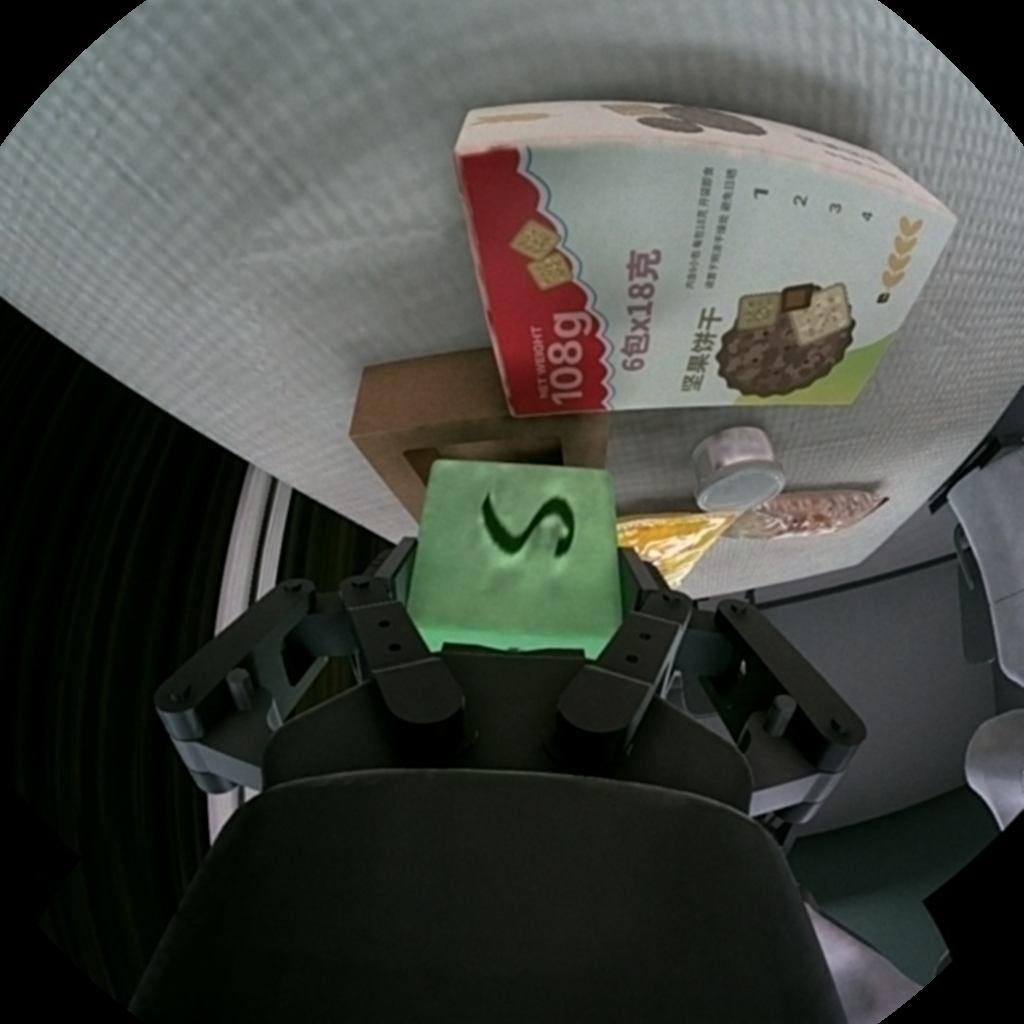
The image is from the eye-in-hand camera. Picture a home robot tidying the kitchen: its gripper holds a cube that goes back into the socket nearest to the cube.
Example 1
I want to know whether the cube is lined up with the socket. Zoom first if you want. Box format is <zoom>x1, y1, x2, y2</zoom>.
<zoom>280, 280, 740, 740</zoom>
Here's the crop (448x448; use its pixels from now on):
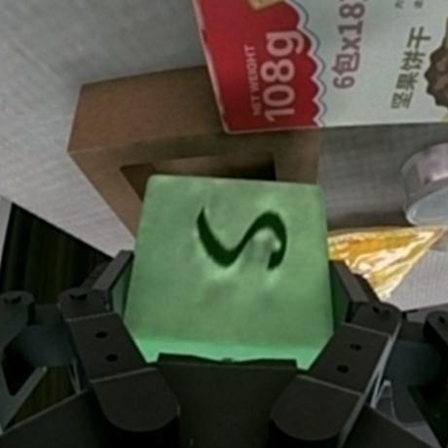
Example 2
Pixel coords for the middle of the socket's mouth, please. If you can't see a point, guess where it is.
[207, 195]
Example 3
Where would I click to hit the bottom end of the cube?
[234, 226]
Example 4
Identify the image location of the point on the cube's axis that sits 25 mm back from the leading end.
[231, 273]
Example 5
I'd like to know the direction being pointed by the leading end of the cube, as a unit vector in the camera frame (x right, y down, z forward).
[0.05, -0.82, 0.57]
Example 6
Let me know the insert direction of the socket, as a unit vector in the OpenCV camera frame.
[-0.02, -0.91, 0.42]
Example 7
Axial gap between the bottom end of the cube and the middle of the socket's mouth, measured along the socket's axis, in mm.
25 mm
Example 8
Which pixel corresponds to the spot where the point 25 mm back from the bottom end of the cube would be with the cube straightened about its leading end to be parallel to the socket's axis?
[235, 277]
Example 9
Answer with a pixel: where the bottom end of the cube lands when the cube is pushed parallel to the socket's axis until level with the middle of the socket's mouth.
[232, 180]
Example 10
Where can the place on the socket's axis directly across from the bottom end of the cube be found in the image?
[208, 238]
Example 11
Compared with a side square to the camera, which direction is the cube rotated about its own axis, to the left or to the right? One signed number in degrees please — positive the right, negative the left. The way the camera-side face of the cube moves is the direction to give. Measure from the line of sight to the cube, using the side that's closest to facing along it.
1
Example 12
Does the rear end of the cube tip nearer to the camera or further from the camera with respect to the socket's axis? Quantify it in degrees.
10° nearer
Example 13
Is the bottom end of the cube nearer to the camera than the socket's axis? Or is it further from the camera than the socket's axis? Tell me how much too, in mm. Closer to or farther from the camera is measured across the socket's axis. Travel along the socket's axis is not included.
14 mm nearer
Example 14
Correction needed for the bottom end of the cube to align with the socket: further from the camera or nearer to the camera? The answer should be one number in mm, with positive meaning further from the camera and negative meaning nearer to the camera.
14
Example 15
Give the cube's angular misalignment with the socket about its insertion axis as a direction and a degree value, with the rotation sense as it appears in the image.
clockwise 9 deg
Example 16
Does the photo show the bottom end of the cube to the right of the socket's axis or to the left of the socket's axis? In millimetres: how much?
13 mm right
